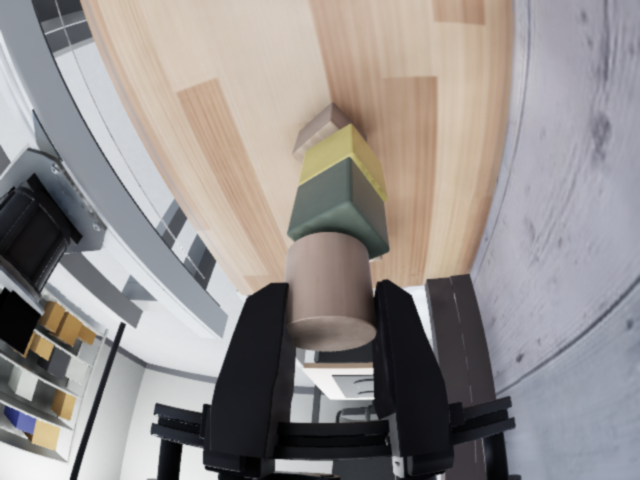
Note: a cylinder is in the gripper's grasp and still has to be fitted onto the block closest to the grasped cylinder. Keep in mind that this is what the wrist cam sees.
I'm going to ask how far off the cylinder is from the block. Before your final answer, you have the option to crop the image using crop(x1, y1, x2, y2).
crop(200, 170, 420, 390)
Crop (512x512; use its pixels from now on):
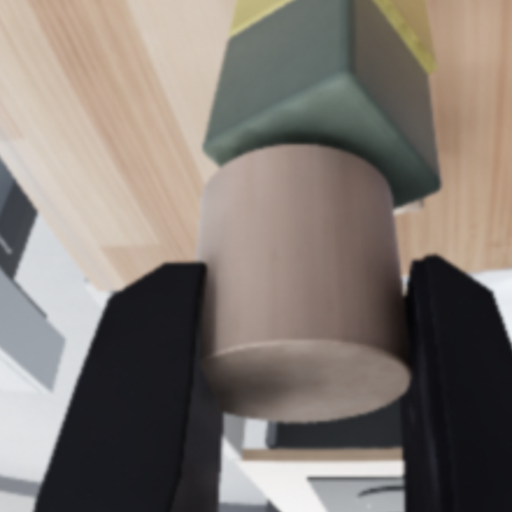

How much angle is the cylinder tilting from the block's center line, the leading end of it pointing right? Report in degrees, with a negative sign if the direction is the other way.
-4

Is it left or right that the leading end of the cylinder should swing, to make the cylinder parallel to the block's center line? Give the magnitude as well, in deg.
right, 4 degrees

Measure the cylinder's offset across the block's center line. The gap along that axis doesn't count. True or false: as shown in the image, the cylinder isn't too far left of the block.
False

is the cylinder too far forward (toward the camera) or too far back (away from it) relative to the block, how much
too far back, 4 mm

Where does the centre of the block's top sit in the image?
[325, 174]

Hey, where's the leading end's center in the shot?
[296, 207]

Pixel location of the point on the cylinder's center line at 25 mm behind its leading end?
[298, 363]

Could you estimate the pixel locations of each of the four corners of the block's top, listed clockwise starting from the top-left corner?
[195, 152], [349, 75], [447, 194], [306, 247]

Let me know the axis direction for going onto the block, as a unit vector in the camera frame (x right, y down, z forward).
[0.07, -0.74, 0.67]

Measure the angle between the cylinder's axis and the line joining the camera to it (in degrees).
53 degrees

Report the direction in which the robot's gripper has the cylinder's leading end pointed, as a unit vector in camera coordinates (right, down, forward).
[0.00, -0.76, 0.65]

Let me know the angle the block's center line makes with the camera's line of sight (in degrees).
49 degrees

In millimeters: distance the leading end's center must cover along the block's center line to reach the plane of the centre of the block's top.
4 mm

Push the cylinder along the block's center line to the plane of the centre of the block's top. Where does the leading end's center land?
[297, 189]

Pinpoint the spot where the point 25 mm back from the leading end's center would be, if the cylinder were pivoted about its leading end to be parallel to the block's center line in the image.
[285, 361]

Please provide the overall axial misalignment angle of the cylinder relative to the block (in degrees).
4 degrees
